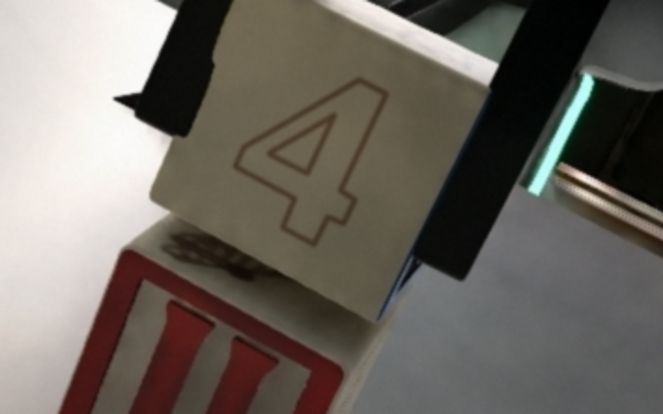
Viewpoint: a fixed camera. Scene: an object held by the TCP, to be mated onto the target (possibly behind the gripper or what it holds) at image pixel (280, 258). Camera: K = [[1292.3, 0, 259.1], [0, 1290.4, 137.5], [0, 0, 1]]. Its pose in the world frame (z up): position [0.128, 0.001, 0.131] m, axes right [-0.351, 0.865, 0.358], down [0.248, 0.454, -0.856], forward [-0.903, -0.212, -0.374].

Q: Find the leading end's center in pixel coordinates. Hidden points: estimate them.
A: (291, 241)
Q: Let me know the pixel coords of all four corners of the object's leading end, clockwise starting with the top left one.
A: (143, 202), (223, 170), (422, 275), (374, 328)
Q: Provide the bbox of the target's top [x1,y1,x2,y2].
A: [121, 168, 418, 369]
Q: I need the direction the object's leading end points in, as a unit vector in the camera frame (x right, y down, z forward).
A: [-0.40, 0.89, 0.23]
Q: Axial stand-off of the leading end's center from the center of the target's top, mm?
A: 2.8 mm
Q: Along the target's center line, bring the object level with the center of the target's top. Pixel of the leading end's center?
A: (283, 259)
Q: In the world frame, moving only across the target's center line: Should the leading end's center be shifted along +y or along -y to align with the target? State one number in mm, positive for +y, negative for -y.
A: -0.4
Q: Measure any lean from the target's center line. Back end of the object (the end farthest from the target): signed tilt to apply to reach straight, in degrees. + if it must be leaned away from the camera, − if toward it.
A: -8.9°
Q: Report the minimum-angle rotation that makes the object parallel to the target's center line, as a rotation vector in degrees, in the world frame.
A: [0, 9, 0]
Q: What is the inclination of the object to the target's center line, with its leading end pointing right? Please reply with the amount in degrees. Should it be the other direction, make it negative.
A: -1.2
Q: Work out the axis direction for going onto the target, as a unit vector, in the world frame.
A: [0.00, 0.00, -1.00]
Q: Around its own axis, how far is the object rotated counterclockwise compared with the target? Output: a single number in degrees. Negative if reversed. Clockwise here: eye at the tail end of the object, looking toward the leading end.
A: -0.6
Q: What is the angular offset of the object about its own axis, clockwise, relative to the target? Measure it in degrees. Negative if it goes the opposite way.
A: 0.6
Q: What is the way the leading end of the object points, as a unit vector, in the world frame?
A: [0.16, 0.01, -0.99]
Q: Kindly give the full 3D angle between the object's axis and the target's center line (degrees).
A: 8.9
